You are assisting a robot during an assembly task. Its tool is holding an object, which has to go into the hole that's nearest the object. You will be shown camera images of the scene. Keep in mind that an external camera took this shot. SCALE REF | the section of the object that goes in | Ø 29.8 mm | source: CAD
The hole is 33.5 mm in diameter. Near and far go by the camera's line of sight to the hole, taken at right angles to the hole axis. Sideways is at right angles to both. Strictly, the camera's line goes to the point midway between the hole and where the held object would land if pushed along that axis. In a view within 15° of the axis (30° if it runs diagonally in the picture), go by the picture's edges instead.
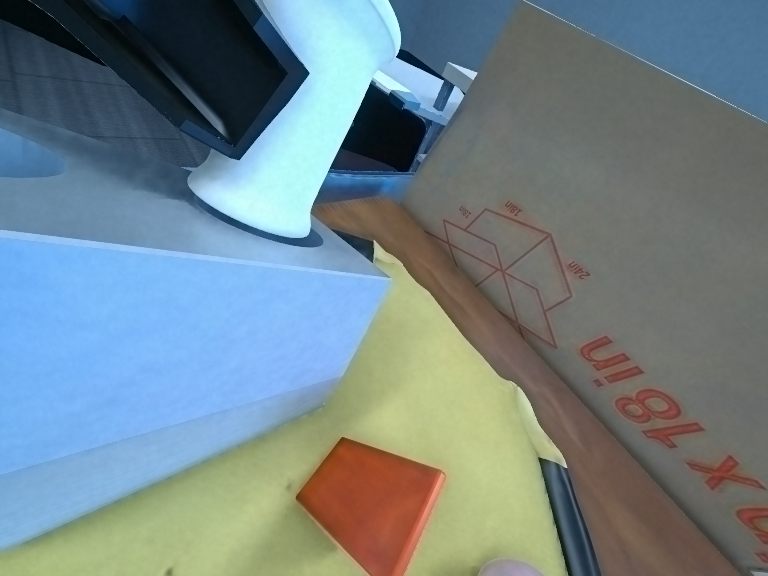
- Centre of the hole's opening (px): [266, 219]
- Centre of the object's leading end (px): [255, 207]
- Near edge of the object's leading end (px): [248, 225]
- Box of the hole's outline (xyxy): [194, 191, 323, 247]
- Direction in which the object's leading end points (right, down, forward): [-0.52, 0.79, 0.32]
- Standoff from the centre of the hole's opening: 2.4 mm
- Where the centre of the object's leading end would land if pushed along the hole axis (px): [253, 216]
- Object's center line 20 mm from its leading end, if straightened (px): [278, 130]

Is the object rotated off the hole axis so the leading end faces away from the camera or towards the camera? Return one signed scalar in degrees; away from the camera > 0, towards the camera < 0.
3

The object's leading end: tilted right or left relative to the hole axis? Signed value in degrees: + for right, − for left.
-4

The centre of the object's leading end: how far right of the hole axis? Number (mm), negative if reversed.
-3.3
